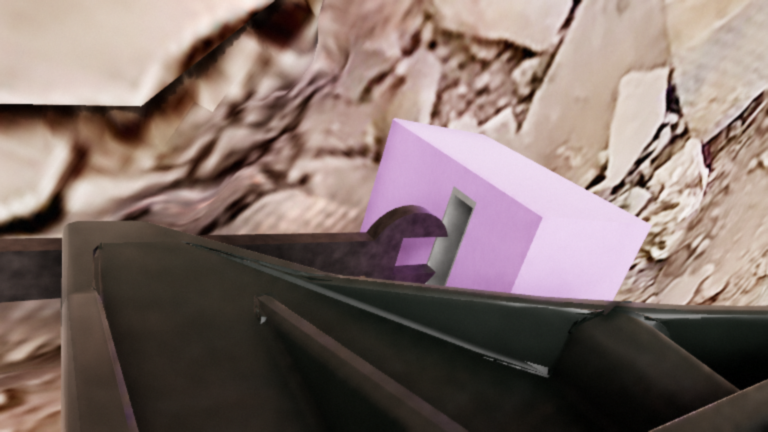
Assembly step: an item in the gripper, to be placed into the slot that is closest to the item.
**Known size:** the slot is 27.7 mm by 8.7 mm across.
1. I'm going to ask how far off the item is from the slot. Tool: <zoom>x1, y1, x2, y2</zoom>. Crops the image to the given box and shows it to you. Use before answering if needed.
<zoom>200, 110, 500, 410</zoom>
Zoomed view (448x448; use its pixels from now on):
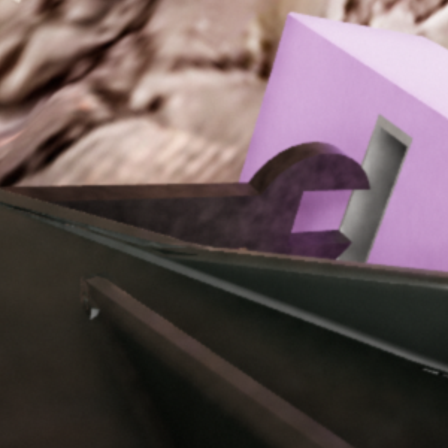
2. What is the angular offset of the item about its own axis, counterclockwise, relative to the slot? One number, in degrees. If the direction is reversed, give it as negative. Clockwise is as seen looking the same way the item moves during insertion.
0
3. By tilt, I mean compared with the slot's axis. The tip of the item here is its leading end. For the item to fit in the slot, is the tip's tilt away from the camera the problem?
Yes
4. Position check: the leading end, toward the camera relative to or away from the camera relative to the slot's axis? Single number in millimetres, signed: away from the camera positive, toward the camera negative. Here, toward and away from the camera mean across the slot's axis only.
0
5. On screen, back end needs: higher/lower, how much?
Higher, 3°
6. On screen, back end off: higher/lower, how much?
Lower, 3°
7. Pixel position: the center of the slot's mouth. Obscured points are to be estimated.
(365, 209)
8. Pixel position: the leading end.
(354, 210)
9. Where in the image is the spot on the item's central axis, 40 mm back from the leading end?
(128, 220)
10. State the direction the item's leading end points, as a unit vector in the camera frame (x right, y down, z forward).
[0.83, 0.00, 0.56]
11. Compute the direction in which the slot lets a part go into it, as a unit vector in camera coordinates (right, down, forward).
[0.86, 0.06, 0.51]
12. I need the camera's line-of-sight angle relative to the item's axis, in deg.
50 degrees
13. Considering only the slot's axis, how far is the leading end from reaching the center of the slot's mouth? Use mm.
2 mm
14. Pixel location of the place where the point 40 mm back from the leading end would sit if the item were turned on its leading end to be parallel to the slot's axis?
(122, 204)
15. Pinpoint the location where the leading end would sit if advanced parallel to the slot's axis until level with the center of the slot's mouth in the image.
(365, 210)
